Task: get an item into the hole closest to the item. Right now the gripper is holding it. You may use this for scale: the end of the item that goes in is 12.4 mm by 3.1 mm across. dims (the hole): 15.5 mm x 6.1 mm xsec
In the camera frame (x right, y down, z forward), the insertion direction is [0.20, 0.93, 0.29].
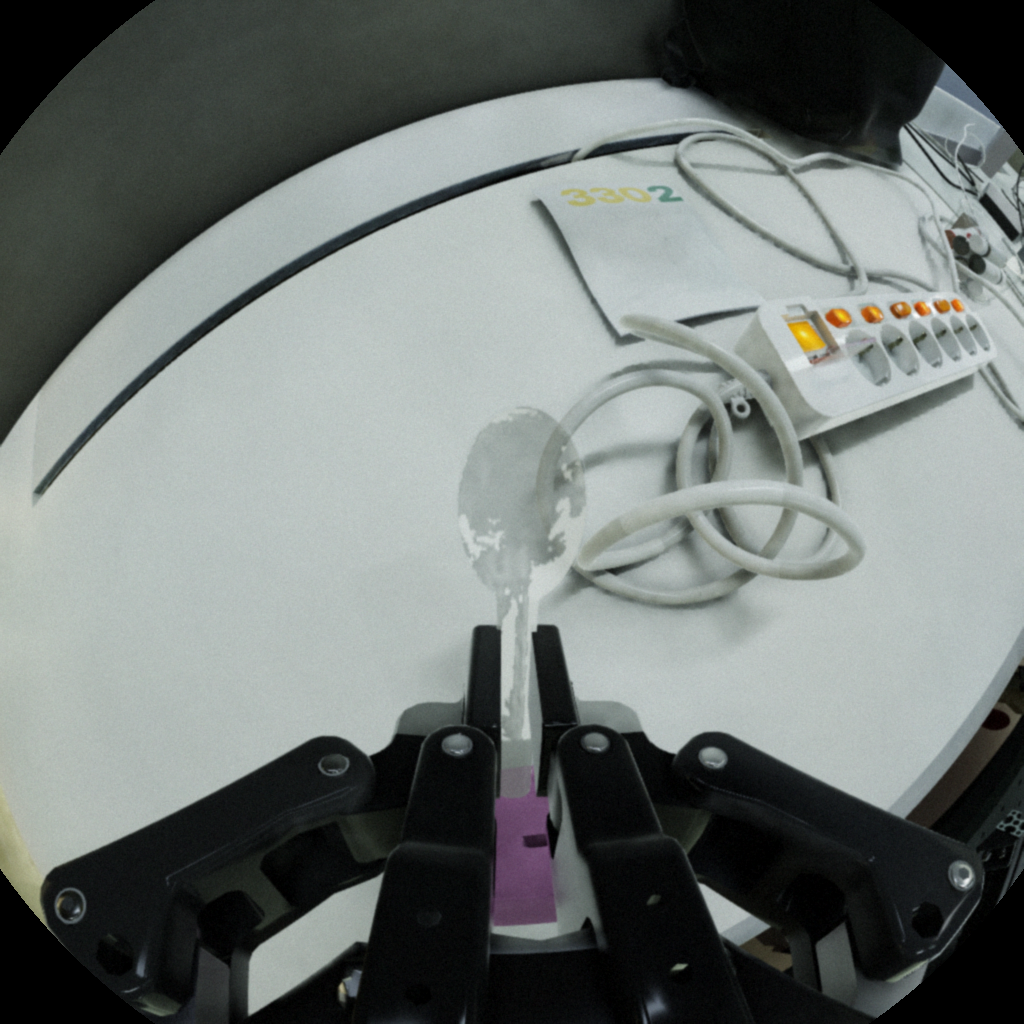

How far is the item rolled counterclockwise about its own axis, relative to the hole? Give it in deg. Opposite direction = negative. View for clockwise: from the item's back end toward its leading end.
-7

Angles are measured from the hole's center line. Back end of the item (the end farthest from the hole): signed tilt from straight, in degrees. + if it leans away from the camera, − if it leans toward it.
-4°

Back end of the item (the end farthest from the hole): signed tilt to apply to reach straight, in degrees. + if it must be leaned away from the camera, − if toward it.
4°

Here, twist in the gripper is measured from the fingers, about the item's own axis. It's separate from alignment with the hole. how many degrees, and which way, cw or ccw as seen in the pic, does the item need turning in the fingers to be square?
8° ccw

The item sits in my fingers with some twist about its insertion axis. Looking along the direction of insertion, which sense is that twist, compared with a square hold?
Clockwise

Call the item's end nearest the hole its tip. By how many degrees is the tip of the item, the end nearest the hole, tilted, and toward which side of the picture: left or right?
13° to the left

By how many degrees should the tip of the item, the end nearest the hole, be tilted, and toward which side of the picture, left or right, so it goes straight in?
13° to the right

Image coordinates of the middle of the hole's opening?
(542, 840)

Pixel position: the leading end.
(510, 795)

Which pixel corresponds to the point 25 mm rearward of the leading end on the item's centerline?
(512, 749)

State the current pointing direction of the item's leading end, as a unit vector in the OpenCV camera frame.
[-0.03, 0.95, 0.30]

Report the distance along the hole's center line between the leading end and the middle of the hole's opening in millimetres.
34.6 mm
